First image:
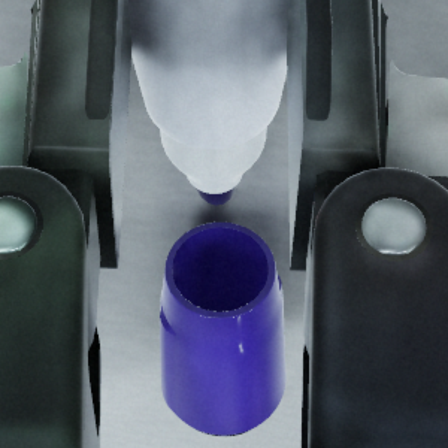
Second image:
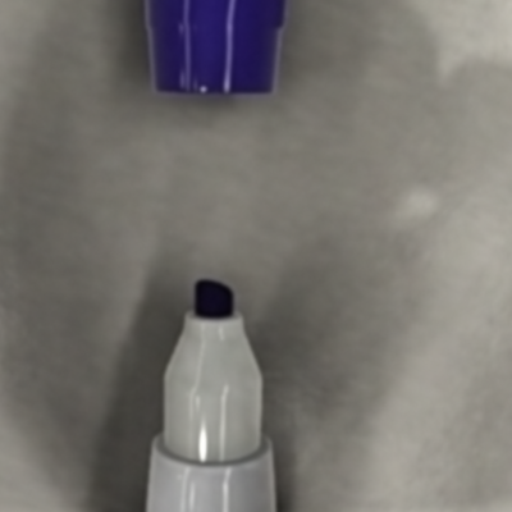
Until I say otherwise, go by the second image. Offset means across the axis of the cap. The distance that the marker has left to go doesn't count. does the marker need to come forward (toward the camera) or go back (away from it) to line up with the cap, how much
back, 3.2 mm

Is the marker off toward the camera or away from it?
toward

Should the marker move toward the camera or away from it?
away

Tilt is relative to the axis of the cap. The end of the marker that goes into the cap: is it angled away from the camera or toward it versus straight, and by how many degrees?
Away from the camera, 4°

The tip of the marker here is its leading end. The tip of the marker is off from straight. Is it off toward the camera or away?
away

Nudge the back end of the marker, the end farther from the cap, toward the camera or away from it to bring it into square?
Away from it
